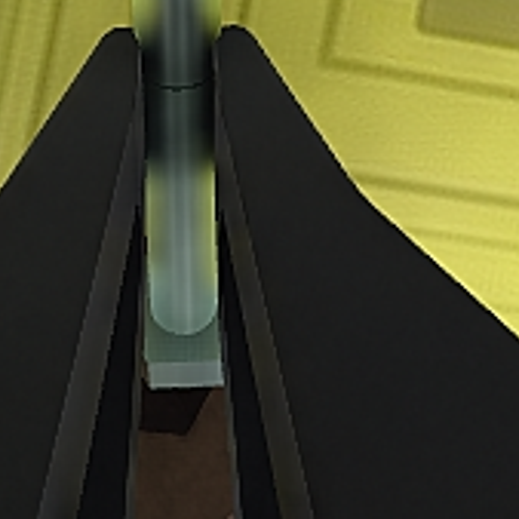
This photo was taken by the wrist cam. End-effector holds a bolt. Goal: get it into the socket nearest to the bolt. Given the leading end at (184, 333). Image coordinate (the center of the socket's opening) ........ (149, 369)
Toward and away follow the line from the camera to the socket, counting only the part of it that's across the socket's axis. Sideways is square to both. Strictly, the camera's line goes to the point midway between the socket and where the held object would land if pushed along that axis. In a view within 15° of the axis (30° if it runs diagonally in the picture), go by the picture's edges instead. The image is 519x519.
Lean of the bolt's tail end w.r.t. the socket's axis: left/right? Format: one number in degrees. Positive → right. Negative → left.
-14

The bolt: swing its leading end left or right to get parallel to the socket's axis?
left

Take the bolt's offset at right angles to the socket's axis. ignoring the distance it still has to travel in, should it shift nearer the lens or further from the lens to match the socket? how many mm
further from the lens, 1.3 mm

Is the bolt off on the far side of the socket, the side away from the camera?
No

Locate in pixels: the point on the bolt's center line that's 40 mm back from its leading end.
(178, 71)

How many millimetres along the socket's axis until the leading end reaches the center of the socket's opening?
10.7 mm

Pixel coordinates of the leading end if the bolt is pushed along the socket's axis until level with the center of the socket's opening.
(160, 387)

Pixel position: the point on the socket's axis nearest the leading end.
(172, 315)
